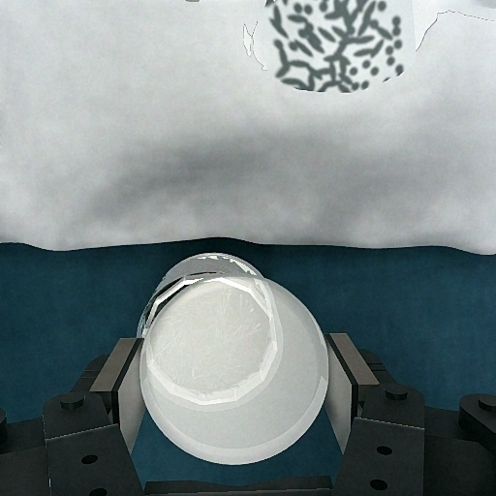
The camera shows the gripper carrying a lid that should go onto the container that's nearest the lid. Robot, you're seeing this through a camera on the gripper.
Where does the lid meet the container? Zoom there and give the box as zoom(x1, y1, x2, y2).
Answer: zoom(100, 206, 390, 496)
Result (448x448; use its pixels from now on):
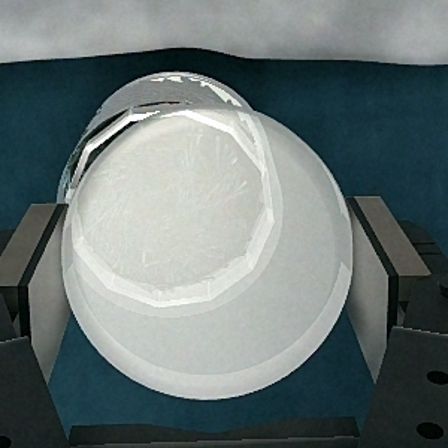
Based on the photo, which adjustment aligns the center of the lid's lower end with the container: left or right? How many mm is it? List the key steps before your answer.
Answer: Leading end at [207, 239], container at [170, 210]
Gap along the axis ≈ 23.4 mm
Pushed straight on, it lands at [207, 197]
Its miss has a component of 36.5 px right
Scale that way ≈ 4.39 px/mm
Offset = 36.5 / 4.39 = 8.3 mm
Answer: 8.3 mm left
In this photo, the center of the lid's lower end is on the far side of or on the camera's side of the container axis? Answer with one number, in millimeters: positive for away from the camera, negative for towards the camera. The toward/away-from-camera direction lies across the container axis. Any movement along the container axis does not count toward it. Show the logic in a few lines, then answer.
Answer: Leading end at [207, 239], container at [170, 210]
Gap along the axis ≈ 23.4 mm
Pushed straight on, it lands at [207, 197]
Its miss has a component of 14.5 px towards the camera
Scale that way ≈ 4.19 px/mm
Offset = 14.5 / 4.19 = 3.5 mm
Answer: -3.5
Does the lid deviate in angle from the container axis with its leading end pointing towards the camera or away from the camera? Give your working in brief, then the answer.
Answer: If it were straight, the lid would be seen about 23° from end-on
It's seen about 13° from end-on
Its tail end leans 23 - 13 = 10° towards the camera, so its leading end points away from the camera
Answer: Away
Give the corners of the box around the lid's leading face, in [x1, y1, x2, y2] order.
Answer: [70, 102, 343, 374]
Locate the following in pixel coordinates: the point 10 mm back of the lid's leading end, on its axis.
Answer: [208, 251]
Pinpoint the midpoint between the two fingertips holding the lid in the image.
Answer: [207, 253]
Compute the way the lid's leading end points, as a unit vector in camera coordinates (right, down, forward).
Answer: [-0.03, -0.01, 1.00]
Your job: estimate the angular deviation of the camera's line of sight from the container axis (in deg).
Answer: 21
